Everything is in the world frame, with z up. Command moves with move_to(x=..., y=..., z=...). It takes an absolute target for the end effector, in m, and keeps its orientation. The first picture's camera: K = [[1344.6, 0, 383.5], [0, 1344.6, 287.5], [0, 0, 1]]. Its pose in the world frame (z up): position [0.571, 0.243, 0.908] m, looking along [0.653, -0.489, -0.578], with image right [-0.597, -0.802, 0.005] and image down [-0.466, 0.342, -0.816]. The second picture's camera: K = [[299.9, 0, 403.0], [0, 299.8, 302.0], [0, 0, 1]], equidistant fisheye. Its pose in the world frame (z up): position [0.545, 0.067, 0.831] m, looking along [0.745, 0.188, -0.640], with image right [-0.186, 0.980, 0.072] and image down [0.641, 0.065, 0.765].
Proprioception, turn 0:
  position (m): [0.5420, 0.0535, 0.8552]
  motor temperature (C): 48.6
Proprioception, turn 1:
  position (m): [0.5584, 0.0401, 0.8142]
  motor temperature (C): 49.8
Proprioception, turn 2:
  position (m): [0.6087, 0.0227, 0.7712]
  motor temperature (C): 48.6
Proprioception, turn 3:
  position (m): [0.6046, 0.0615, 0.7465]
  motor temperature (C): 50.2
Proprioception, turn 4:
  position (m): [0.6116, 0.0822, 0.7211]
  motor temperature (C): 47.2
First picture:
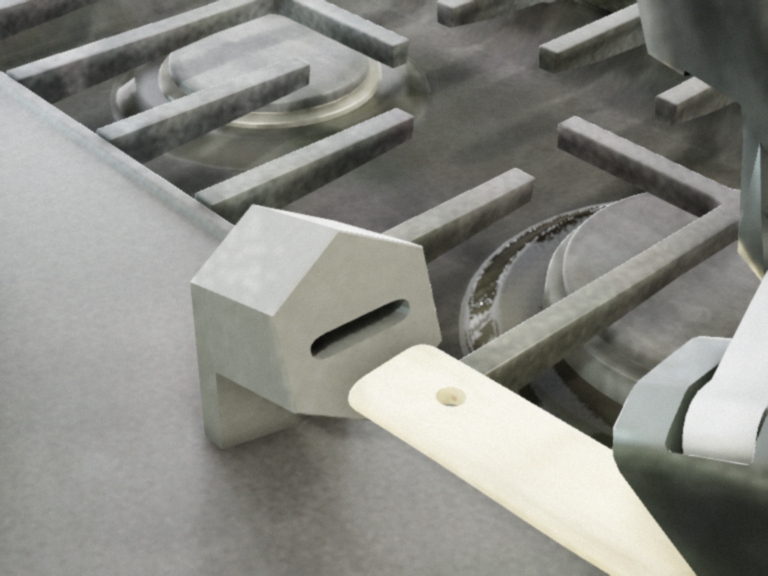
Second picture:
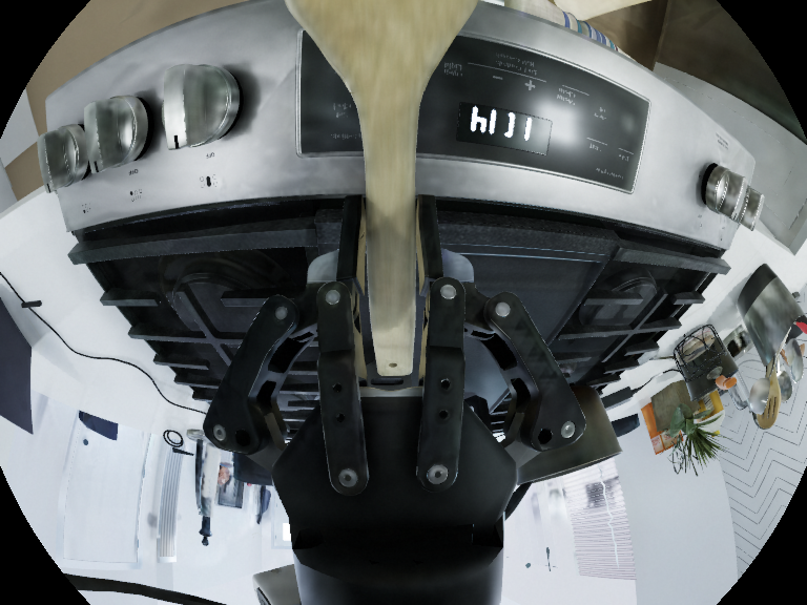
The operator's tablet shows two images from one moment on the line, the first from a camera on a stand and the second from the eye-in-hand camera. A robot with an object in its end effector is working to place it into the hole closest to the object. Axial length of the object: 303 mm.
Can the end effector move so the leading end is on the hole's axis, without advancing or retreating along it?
move_to(x=0.6132, y=0.0779, z=0.7260)
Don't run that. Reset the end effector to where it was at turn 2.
move_to(x=0.6087, y=0.0227, z=0.7712)
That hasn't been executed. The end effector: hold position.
move_to(x=0.6116, y=0.0822, z=0.7211)
